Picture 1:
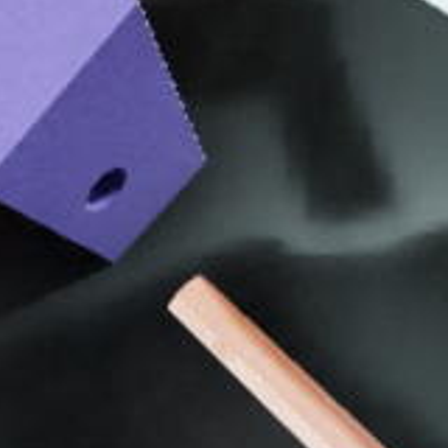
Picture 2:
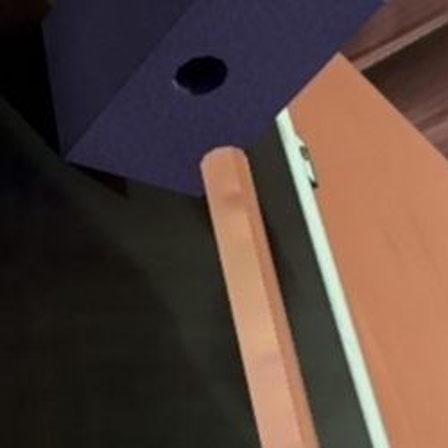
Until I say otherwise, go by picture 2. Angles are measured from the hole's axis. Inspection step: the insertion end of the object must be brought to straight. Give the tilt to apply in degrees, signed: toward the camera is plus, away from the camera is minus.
2°
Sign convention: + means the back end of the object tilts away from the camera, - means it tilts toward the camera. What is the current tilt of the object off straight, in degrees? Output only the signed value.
-2
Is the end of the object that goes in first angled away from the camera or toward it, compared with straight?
away
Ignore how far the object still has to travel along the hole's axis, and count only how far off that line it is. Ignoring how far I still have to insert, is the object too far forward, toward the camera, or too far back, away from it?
It's too far forward.
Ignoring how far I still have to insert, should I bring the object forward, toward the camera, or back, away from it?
I should bring it back.
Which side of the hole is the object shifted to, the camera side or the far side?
The camera side, 4 mm.
